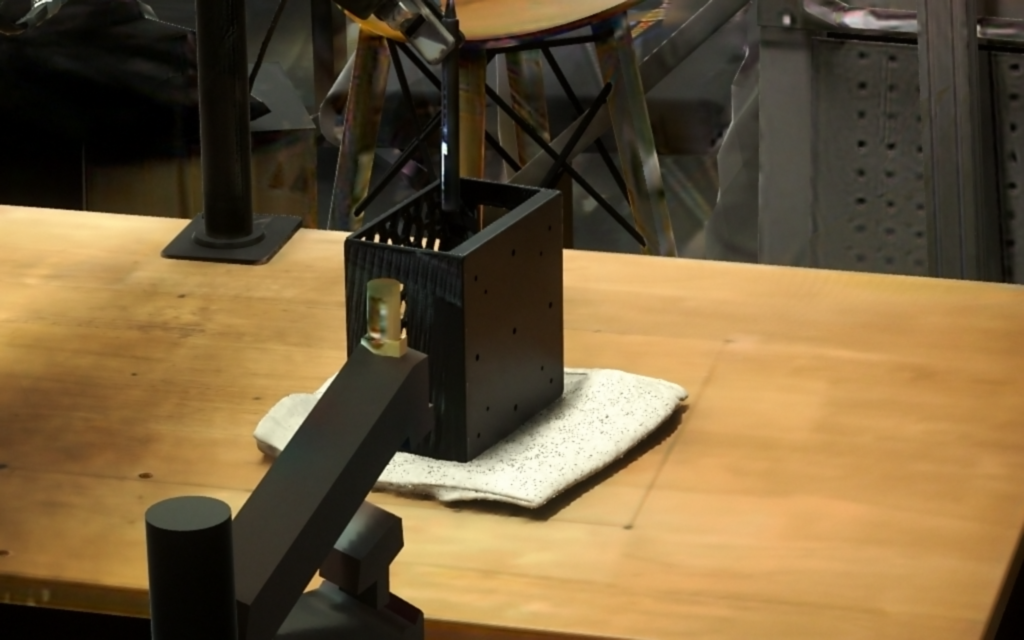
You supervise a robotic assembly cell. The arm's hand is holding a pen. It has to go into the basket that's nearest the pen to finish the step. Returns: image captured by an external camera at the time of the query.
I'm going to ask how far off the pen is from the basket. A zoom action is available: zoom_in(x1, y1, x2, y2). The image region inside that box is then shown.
zoom_in(270, 50, 620, 400)
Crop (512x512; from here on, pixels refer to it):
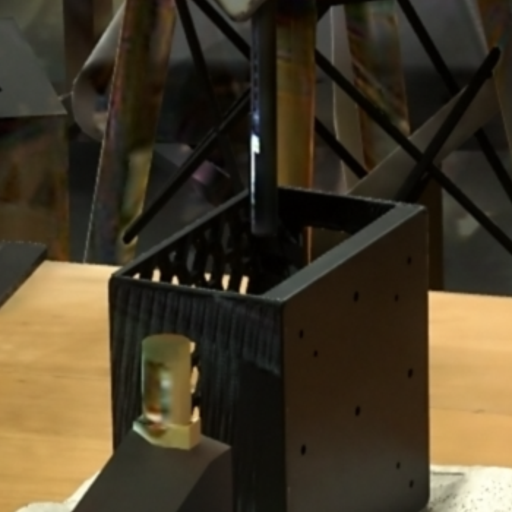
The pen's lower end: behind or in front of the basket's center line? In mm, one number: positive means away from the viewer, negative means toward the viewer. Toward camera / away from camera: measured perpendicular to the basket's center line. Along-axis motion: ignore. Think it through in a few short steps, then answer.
Bottom at [264, 235], basket at [261, 240]
Gap along the axis ≈ 1.1 mm
Pushed straight in, it lands at [264, 237]
Its miss has a component of 2.3 px away from the viewer
Scale that way ≈ 0.79 px/mm
Offset = 2.3 / 0.79 = 2.9 mm
Answer: +2.9
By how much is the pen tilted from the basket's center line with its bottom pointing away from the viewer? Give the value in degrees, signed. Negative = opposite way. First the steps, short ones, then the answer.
Bottom at [264, 235]
50 mm back along its center line: [264, 113]
If it were straight, that would be at [262, 118]
The difference has a component of 6.0 px away from the viewer
At about 0.75 px/mm, that's 6.0 / 0.75 = 8.0 mm
Its rear end leans asin(8.0 / 50) = 9° that way, so its bottom points toward the viewer
Answer: -9
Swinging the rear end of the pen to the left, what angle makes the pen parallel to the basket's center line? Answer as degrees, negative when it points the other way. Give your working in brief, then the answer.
Bottom at [264, 235]
50 mm back along its center line: [264, 113]
If it were straight, that would be at [262, 118]
The difference has a component of 2.2 px to the right
At about 2.46 px/mm, that's 2.2 / 2.46 = 0.9 mm
Its rear end leans asin(0.9 / 50) = 1° that way, so its bottom points to the left
Answer: +1
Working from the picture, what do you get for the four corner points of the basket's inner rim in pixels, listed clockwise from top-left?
[120, 275], [263, 185], [399, 205], [260, 297]
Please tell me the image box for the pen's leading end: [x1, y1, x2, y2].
[251, 232, 277, 237]
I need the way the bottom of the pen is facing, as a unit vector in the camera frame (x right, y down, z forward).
[0.00, 0.98, 0.20]
